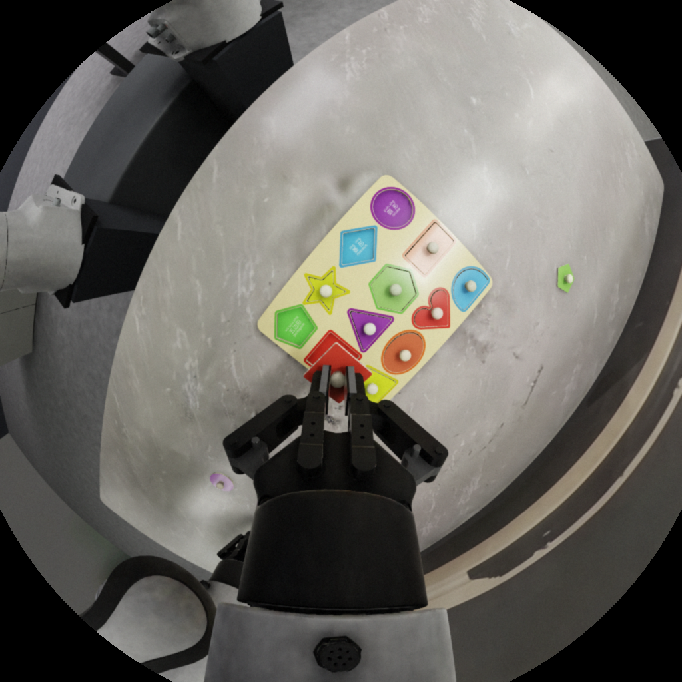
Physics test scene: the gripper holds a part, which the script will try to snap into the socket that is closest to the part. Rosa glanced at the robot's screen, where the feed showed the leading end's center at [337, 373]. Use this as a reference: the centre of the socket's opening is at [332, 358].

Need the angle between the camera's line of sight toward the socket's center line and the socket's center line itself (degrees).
19
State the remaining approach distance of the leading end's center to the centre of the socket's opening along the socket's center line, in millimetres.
Unclear at this size: probably 45 to 76 mm. A closer look would help.
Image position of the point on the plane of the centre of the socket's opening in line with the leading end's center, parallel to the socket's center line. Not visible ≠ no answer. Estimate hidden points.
[337, 348]
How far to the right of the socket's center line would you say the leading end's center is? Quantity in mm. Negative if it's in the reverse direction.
5.0
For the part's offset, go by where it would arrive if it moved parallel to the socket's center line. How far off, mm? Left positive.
-5.0 mm
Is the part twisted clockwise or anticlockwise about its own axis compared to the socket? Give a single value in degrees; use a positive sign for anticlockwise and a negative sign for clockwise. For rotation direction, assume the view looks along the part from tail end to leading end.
-2
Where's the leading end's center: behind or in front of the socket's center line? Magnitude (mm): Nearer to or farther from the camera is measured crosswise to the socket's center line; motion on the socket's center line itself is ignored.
11.6 mm in front
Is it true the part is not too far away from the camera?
Yes
